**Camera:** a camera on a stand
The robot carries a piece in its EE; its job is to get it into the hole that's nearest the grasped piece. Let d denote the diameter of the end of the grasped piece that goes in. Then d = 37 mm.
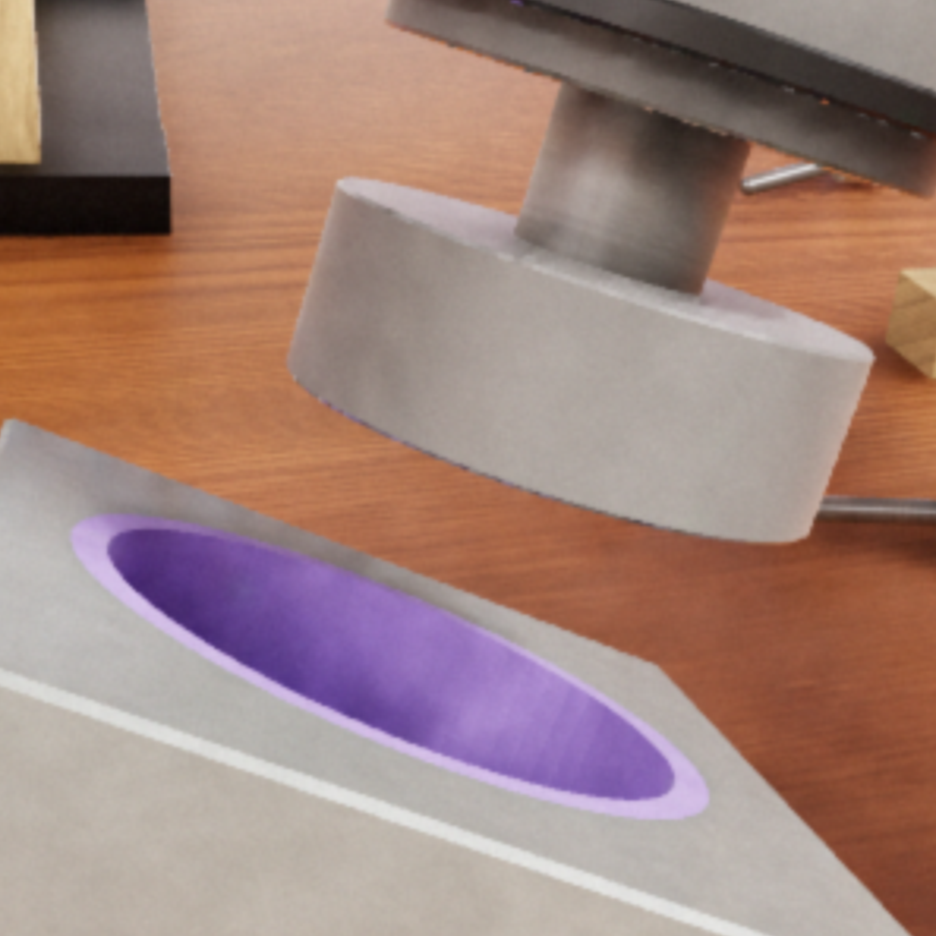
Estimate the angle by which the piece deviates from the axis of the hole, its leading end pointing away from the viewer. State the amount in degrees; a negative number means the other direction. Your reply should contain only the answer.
5
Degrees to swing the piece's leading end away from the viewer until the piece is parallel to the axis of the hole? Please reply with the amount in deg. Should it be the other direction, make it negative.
-5
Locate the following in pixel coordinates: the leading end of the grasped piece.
(548, 443)
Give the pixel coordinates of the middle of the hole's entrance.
(396, 655)
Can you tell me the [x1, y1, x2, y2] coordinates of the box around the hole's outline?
[107, 529, 673, 799]
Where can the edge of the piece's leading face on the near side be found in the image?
(533, 495)
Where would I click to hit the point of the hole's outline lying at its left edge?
(116, 534)
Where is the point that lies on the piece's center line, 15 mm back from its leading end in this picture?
(619, 227)
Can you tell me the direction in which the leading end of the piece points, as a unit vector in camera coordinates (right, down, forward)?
[-0.30, 0.91, 0.28]
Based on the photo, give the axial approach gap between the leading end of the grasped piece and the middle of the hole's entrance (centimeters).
1.8
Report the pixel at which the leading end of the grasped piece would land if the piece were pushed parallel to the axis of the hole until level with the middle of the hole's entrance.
(443, 681)
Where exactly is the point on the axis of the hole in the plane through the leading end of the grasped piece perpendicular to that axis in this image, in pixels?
(498, 419)
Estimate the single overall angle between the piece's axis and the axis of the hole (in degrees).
8
